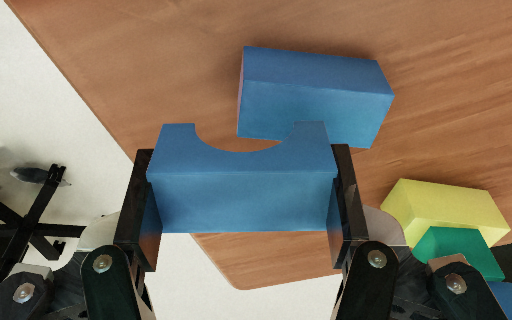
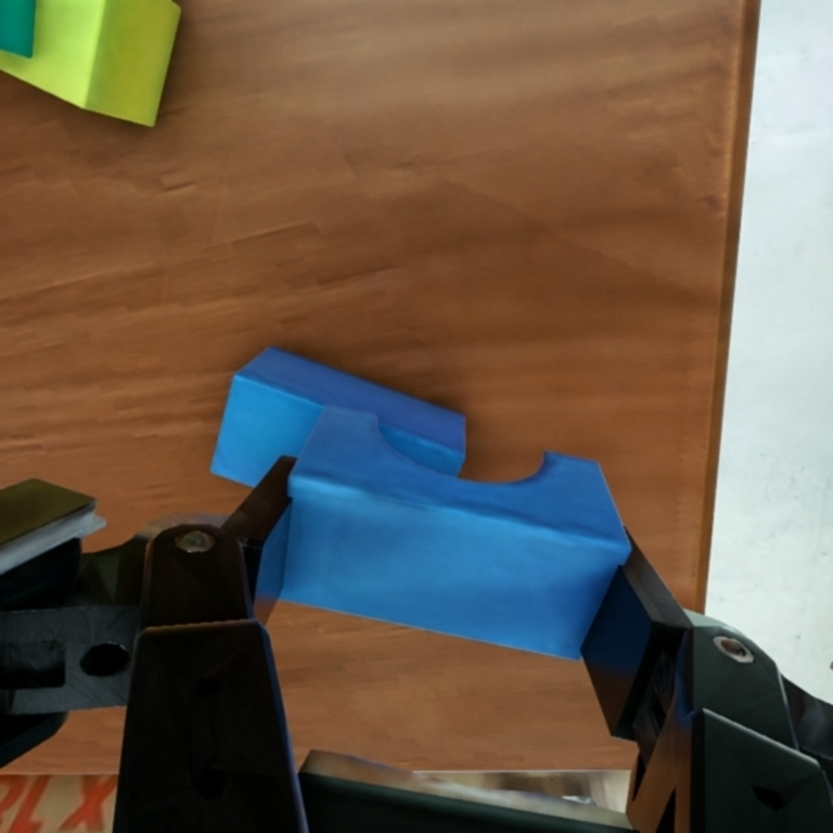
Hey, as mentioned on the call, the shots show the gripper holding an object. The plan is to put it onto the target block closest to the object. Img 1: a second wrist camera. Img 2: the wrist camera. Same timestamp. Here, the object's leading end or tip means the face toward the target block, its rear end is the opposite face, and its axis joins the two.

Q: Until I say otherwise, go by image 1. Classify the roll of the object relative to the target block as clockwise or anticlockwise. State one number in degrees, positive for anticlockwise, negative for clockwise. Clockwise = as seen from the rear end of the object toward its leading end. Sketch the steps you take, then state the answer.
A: Across its leading end, its midline runs from (168, 153) to (320, 150)
Matched to the target block, that would run from (167, 144) to (318, 158)
So it's rolled about 8° anticlockwise
Final answer: 8

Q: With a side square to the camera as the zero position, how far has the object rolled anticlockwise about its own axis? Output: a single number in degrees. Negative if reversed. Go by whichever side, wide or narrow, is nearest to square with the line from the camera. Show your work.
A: Across its leading end, its midline runs from (168, 153) to (320, 150)
Square to the camera, that would run from (168, 150) to (319, 153)
So it's rolled about 3° anticlockwise
Final answer: 3

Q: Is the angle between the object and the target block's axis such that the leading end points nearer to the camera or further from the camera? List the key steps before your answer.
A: If it were straight, the object would be seen about 43° from end-on
It's seen about 38° from end-on
Its rear end leans 43 - 38 = 5° nearer to the camera, so its leading end points further from the camera
Final answer: Further

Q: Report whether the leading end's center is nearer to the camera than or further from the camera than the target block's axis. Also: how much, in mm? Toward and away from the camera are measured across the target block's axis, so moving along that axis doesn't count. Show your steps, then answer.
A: Image 1: leading end at (244, 151), target block at (312, 117)
Image 2: leading end at (448, 486), target block at (334, 465)
Let g be the gap along the axis, d the offset away from image 1's camera, and s the offset to the right in image 1
s ≈ -28.7 mm
In image 1 it looks 7.1 mm out along the axis: 0.62 g + 0.77 d + 0.12 s = 7.1
In image 2 it looks -6.3 mm out along the axis: 0.49 g - 0.82 d + 0.31 s = -6.3
Solving: g = 12.0 mm, d = 4.0 mm
Final answer: 4.0 mm further
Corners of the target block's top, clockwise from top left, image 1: (242, 79), (396, 94), (370, 149), (235, 138)
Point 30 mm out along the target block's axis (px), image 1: (323, 170)
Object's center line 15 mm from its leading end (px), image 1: (244, 176)
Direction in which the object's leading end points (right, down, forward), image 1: [-0.01, -0.63, 0.78]
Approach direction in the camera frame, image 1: [-0.02, -0.69, 0.72]
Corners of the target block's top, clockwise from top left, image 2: (231, 372), (468, 456), (427, 549), (207, 473)
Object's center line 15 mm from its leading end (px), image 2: (446, 527)
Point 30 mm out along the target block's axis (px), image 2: (303, 530)
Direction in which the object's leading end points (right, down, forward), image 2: [0.08, -0.44, 0.89]
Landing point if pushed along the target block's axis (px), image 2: (449, 463)
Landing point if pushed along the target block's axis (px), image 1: (244, 132)
